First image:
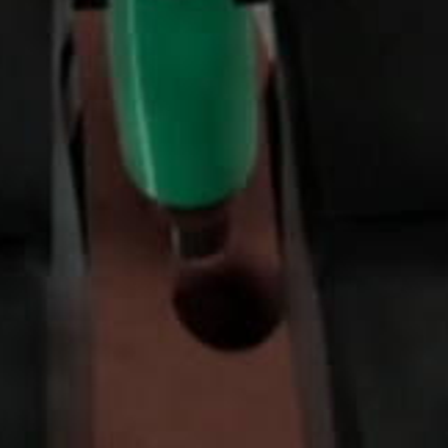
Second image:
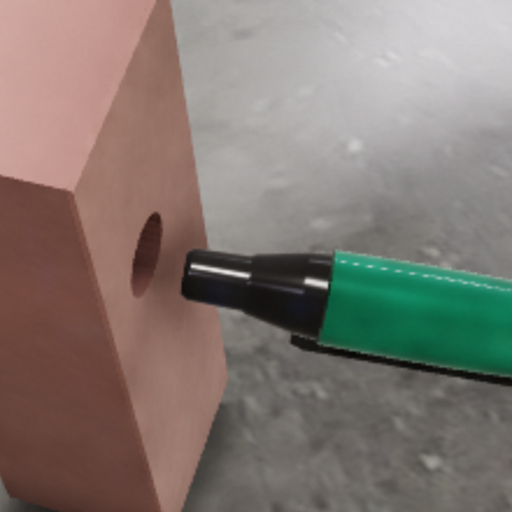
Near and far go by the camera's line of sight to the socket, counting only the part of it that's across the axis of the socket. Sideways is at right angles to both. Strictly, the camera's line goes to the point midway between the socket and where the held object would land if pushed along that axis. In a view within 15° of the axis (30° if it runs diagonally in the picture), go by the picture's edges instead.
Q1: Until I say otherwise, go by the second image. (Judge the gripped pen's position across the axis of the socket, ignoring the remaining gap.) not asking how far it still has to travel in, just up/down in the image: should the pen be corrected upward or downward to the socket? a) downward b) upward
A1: b
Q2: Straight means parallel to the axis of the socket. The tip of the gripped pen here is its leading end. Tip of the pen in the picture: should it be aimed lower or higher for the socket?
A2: higher
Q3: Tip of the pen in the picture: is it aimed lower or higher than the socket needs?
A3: lower
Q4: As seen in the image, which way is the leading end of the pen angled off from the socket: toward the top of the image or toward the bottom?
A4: bottom
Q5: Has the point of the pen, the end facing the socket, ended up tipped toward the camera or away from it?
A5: Toward the camera
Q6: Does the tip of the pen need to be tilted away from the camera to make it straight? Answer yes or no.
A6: yes
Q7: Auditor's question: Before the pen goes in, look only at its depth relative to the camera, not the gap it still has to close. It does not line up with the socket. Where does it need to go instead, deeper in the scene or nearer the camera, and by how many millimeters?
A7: Nearer the camera, 6 mm
